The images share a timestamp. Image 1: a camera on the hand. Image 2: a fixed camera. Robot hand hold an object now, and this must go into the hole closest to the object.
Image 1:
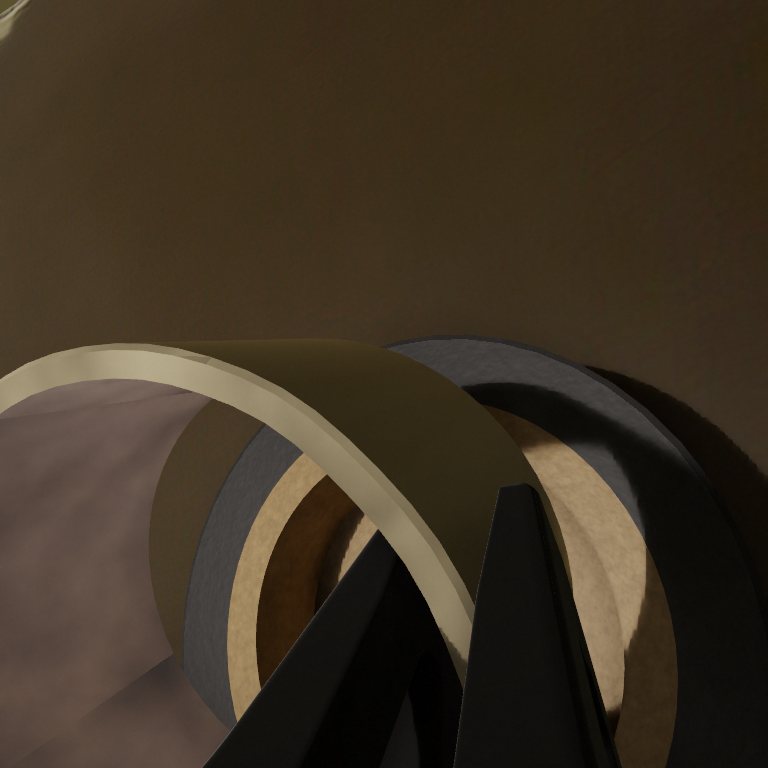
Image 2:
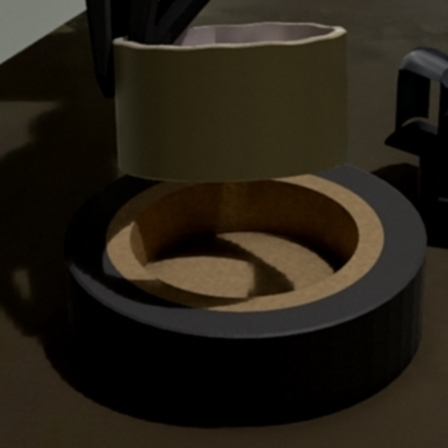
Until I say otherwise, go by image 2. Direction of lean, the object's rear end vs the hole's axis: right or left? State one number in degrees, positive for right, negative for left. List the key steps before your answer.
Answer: Leading end at (232, 162)
30 mm back along its center line: (230, 81)
If it were straight, that would be at (231, 89)
The difference has a component of 1.4 px left
At about 2.77 px/mm, that's 1.4 / 2.77 = 0.5 mm
Its rear end leans asin(0.5 / 30) = 1° that way, so its leading end points right
So: -1
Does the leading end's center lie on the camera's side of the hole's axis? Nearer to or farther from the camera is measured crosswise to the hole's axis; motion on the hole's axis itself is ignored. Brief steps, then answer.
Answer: Image 2: leading end at (232, 162), hole at (243, 234)
Image 1: leading end at (325, 579), hole at (414, 633)
Let g be the gap along the axis, d the offset away from image 2's camera, and s the offset to the right in image 2
s ≈ -3.8 mm
In image 2 it looks 26.6 mm out along the axis: 0.85 g + 0.52 d = 26.6
In image 1 it looks -11.5 mm across the axis (down is positive): 1.0 d + 0.04 s = -11.5
Solving: g = 38.2 mm, d = -11.3 mm
So: yes
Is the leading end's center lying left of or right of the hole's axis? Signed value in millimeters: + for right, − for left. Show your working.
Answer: Leading end at (232, 162), hole at (243, 234)
Gap along the axis ≈ 38.1 mm
Pushed straight in, it lands at (234, 250)
Its miss has a component of 9.9 px left
Scale that way ≈ 2.62 px/mm
Offset = 9.9 / 2.62 = 3.8 mm
So: -3.8
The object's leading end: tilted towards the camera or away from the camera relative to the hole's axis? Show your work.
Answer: If it were straight, the object would be seen about 61° from end-on
It's seen about 81° from end-on
Its rear end leans 81 - 61 = 20° away from the camera, so its leading end points towards the camera
So: towards
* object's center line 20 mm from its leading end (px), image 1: (265, 626)
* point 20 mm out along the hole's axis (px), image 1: (370, 641)
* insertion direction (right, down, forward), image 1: [0.47, 0.24, 0.85]
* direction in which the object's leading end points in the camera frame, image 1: [0.36, -0.08, 0.93]
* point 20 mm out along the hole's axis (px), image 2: (243, 189)
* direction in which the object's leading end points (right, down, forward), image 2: [0.05, 0.97, 0.25]
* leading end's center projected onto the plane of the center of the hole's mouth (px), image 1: (418, 577)
